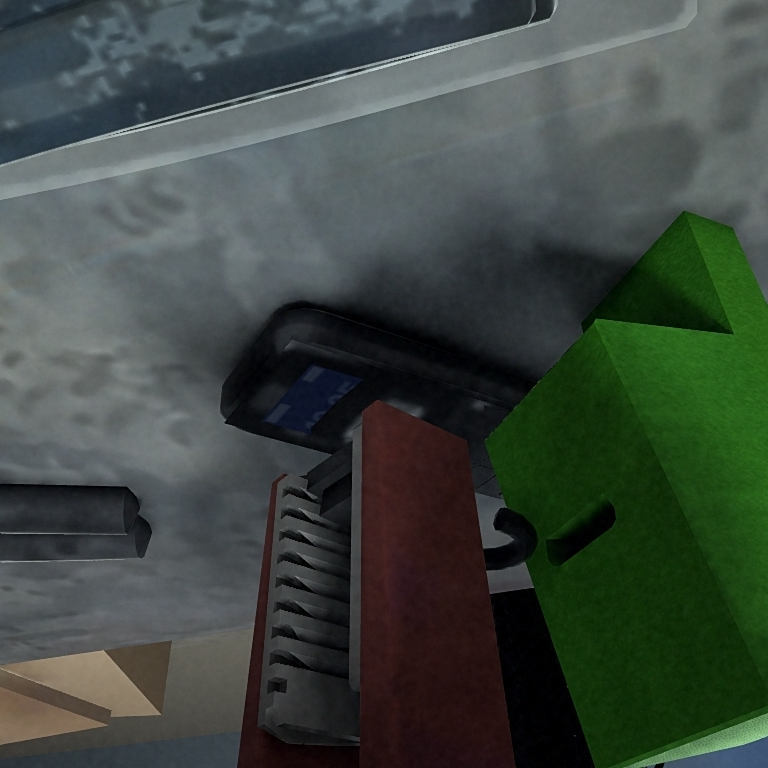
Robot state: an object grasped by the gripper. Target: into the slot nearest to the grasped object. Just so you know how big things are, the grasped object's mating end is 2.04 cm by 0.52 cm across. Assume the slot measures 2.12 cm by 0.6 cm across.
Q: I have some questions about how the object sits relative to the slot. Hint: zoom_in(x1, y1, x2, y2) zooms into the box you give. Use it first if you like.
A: zoom_in(210, 290, 660, 740)
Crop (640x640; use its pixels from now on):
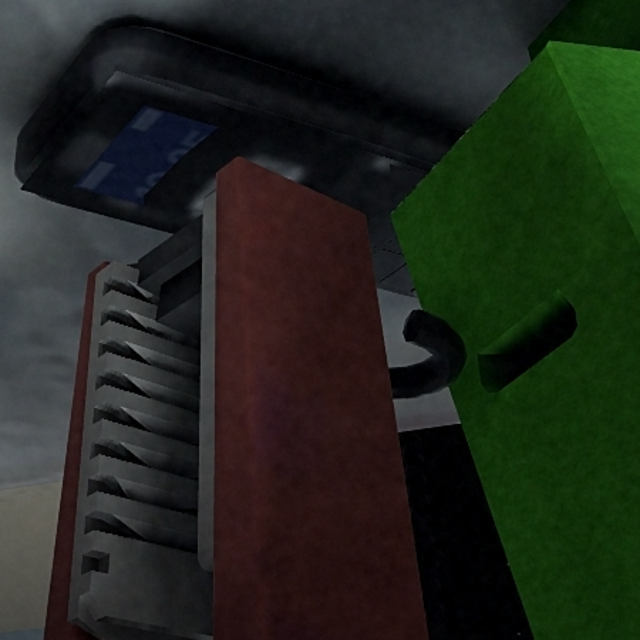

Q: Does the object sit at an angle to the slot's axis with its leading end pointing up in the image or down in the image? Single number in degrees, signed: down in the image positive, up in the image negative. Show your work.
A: Leading end at [443, 382]
30 mm back along its center line: [266, 294]
If it were straight, that would be at [240, 393]
The difference has a component of 97.1 px up in the image
At about 8.46 px/mm, that's 97.1 / 8.46 = 11.5 mm
Its tail end leans asin(11.5 / 30) = 23° that way, so its leading end points down in the image
Answer: 23

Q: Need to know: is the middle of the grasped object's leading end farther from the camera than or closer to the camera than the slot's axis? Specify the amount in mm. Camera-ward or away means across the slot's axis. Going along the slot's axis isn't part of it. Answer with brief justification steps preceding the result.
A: Leading end at [443, 382], slot at [524, 344]
Gap along the axis ≈ 7.0 mm
Pushed straight in, it lands at [485, 379]
Its miss has a component of 41.6 px farther from the camera
Scale that way ≈ 4.92 px/mm
Offset = 41.6 / 4.92 = 8.5 mm
Answer: farther, 8.5 mm

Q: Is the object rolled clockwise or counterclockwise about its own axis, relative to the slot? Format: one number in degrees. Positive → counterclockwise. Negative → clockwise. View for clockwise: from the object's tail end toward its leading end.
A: -4

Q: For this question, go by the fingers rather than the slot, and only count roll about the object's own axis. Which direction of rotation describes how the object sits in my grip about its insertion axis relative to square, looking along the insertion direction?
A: Clockwise

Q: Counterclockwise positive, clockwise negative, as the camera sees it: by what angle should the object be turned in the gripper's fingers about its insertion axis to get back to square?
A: 2°

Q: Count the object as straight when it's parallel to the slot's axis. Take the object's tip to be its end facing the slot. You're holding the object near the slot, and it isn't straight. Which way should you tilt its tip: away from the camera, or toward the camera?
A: toward
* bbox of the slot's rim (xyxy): [477, 290, 576, 393]
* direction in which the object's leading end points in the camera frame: [0.79, 0.45, 0.43]
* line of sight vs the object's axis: 50°
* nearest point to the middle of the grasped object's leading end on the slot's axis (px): [480, 346]
